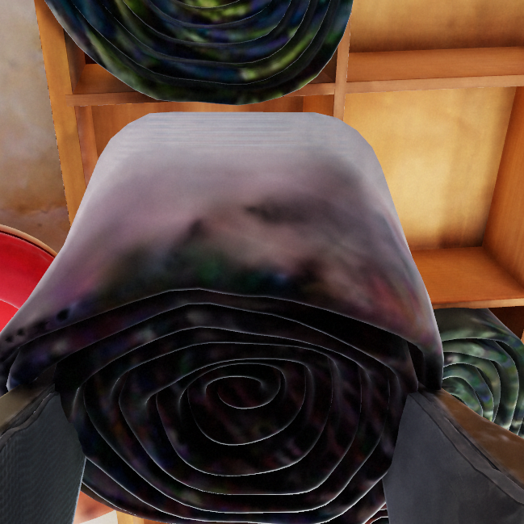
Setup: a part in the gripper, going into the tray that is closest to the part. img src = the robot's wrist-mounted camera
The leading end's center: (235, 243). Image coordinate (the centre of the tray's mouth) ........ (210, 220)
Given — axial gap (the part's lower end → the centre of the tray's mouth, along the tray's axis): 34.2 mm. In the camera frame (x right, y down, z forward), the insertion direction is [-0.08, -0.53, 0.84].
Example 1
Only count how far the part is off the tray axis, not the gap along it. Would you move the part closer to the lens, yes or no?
No

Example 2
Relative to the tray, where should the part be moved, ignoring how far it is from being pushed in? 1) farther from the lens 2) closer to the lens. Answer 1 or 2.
1

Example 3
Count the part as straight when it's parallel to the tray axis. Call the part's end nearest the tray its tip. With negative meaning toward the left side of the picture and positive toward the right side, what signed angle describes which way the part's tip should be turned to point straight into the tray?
-8.7°

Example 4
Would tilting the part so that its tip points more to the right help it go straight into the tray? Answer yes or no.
no

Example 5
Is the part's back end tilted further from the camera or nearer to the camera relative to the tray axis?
Further

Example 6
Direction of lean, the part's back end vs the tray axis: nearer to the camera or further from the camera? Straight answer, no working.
Further

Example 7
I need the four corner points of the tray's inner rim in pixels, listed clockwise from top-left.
(73, 105), (337, 93), (320, 312), (104, 326)

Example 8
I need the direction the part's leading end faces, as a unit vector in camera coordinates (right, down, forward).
[0.04, -0.65, 0.76]

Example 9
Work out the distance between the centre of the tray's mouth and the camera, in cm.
21.9 cm

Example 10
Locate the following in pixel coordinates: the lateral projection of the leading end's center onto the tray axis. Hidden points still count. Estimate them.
(219, 267)

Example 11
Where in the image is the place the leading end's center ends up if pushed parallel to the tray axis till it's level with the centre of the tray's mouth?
(224, 199)
